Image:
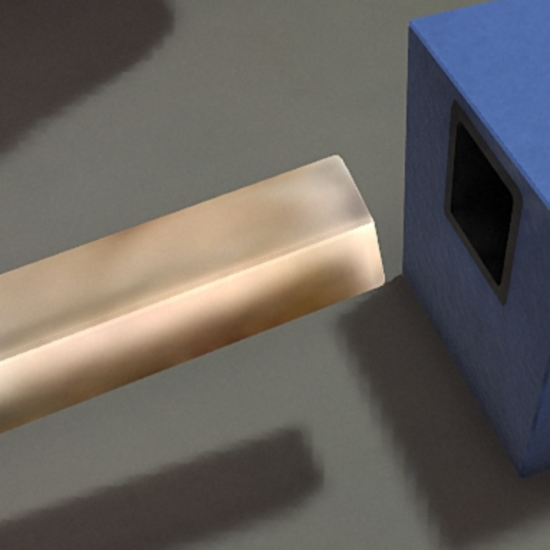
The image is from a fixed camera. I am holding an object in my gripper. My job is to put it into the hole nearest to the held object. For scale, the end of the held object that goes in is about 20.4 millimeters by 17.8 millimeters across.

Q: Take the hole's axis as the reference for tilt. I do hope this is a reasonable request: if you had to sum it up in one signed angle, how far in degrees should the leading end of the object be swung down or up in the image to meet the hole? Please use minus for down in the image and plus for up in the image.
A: -4°
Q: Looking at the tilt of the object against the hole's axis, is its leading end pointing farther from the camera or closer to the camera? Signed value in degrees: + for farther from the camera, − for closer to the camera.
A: -7
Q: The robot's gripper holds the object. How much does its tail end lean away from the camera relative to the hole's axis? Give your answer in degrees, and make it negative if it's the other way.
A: 7
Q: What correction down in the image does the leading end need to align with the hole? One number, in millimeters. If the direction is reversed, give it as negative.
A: 3.6
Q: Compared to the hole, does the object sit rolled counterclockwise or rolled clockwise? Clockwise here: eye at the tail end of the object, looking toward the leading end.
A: clockwise
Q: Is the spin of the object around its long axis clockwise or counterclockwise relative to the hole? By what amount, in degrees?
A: 3° clockwise
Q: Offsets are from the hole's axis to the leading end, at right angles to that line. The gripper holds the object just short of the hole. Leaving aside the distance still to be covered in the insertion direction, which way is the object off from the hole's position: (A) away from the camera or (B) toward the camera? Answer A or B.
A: B
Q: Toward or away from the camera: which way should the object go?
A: Away from the camera
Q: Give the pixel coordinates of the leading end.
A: [363, 219]
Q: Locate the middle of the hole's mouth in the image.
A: [479, 204]
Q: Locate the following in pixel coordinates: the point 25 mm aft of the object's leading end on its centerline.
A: [234, 268]
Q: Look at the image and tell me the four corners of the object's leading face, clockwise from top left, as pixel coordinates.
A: [339, 150], [374, 219], [387, 284], [354, 219]
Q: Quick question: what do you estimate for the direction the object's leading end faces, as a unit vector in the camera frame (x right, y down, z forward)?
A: [0.92, -0.37, 0.15]
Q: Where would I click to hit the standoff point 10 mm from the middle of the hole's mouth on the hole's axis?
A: [432, 218]
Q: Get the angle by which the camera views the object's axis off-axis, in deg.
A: 82
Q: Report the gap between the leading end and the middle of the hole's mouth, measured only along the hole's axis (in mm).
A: 24.5
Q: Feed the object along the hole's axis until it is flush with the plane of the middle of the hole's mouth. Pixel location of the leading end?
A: [483, 183]
